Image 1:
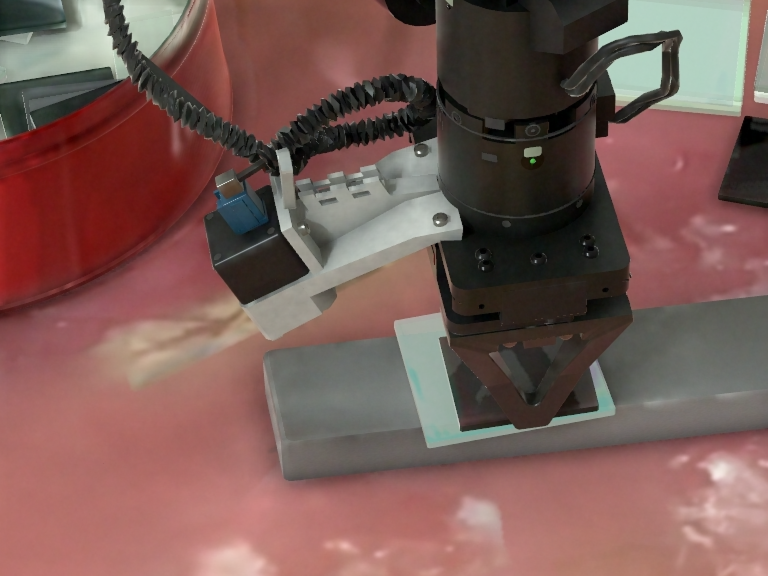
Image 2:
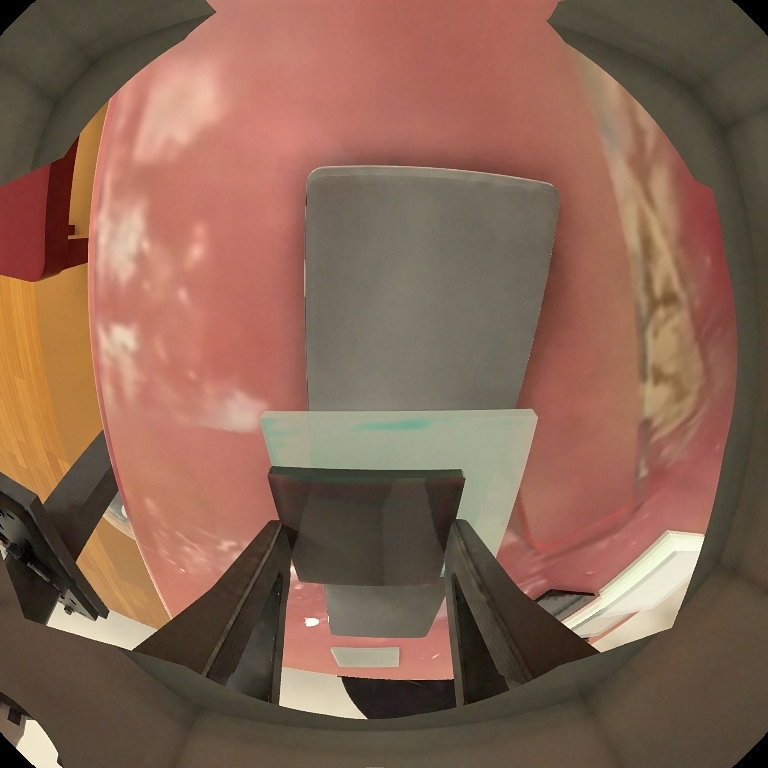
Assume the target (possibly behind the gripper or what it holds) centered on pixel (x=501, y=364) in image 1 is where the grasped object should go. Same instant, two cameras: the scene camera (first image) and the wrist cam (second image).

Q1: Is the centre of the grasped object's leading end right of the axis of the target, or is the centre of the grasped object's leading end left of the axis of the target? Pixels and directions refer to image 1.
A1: right
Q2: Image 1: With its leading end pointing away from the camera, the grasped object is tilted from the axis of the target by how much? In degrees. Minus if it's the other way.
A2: 0
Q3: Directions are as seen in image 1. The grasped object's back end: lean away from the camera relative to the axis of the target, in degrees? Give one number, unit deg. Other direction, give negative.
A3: 0
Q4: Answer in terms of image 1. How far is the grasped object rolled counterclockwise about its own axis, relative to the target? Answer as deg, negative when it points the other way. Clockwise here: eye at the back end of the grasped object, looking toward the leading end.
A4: -2
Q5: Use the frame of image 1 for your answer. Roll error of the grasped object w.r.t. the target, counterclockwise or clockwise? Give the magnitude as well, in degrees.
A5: 2° clockwise
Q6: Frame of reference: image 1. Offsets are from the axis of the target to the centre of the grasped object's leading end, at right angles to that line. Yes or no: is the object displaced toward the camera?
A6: Yes
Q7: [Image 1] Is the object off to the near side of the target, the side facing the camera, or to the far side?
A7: near
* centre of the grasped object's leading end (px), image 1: x=519, y=376
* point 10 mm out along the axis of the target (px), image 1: x=501, y=346
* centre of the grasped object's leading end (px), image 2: x=367, y=535
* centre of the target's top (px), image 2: x=401, y=518
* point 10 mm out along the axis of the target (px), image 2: x=403, y=546
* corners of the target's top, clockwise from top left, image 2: x=258, y=417, x=542, y=409, x=490, y=572, x=308, y=579
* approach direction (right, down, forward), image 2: [-0.02, -0.49, 0.87]
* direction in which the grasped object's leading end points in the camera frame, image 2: [-0.03, -0.49, 0.87]
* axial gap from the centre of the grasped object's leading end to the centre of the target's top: 2.4 mm
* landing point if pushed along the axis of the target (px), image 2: x=367, y=529
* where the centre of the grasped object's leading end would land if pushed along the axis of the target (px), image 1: x=519, y=380
